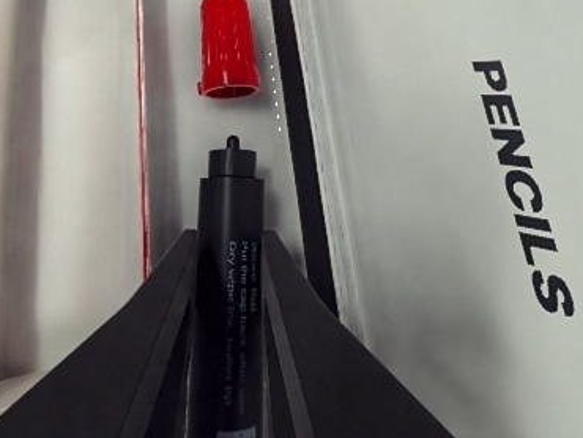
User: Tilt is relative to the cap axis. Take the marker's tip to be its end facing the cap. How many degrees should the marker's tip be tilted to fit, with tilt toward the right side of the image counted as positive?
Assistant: -6°
